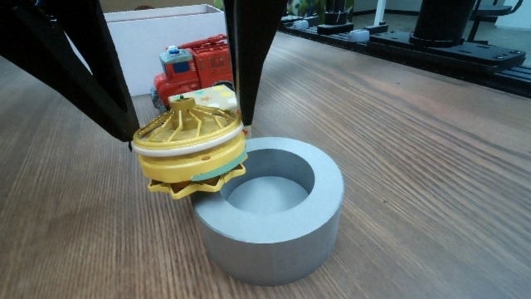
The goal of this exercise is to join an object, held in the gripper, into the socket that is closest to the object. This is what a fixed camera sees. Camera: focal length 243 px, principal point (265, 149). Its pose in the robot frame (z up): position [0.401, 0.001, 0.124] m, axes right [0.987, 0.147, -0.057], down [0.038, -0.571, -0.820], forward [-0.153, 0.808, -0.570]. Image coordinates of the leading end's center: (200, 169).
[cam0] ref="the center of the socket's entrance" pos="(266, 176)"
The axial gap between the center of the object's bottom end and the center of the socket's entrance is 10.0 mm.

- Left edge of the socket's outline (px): (218, 185)
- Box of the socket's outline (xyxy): [218, 148, 315, 213]
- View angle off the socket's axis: 49 degrees
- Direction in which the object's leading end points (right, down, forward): [0.11, 0.90, 0.41]
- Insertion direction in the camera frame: [0.06, 0.82, 0.57]
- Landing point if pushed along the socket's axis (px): (204, 184)
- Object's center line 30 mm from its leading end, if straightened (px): (185, 116)
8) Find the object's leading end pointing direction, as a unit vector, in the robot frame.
[0.08, -0.17, -0.98]
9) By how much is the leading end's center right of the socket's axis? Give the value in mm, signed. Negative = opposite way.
-33.3
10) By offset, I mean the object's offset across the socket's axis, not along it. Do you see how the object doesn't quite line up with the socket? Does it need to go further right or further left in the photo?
It needs to go further right.
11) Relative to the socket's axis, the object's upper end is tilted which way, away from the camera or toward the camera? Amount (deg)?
Away, 11 degrees
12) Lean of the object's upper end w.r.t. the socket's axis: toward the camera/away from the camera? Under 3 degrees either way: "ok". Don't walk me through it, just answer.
Away
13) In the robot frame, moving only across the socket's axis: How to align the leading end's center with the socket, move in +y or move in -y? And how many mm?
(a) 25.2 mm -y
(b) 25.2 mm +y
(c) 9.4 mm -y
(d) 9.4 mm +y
d
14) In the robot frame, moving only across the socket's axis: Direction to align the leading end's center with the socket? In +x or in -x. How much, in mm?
+x, 32.0 mm
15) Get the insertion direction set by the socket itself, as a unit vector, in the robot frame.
[0.00, 0.00, -1.00]
